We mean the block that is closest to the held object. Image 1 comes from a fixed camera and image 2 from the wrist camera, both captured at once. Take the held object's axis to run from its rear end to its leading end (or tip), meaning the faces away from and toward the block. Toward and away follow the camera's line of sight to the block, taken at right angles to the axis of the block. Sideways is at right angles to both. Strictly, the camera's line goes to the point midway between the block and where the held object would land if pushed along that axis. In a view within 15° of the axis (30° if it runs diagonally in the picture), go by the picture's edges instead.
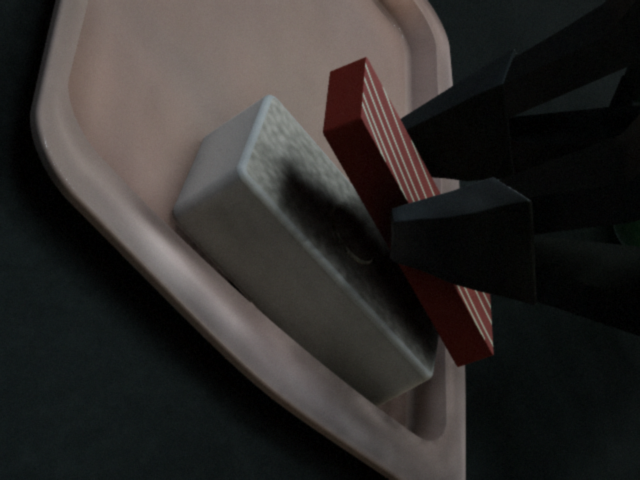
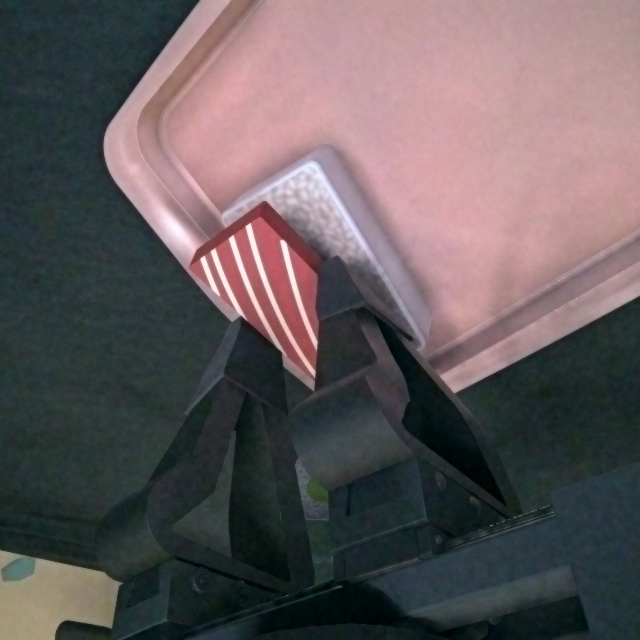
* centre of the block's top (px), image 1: (354, 233)
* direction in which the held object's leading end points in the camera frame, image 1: [-0.90, 0.33, 0.30]

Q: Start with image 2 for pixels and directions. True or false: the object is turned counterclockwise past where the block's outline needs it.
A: True
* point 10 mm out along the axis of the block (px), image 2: (315, 298)
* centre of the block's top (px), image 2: (323, 284)
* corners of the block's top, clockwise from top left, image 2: (217, 217), (311, 160), (427, 348), (333, 386)
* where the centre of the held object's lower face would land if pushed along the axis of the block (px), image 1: (357, 243)
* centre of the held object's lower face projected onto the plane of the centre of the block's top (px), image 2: (321, 291)

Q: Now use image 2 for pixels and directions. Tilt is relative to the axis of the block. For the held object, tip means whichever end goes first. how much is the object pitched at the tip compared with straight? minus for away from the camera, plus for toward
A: +4°

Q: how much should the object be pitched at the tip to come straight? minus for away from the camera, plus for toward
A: -4°
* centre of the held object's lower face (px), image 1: (394, 221)

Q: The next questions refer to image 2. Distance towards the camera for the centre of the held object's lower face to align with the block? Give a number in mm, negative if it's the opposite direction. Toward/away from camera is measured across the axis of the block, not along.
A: 2.7

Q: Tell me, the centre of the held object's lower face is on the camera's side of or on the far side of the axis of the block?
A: far side
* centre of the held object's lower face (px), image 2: (312, 307)
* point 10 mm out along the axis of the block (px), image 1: (387, 213)
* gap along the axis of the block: 11.0 mm
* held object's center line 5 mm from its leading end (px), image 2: (311, 317)
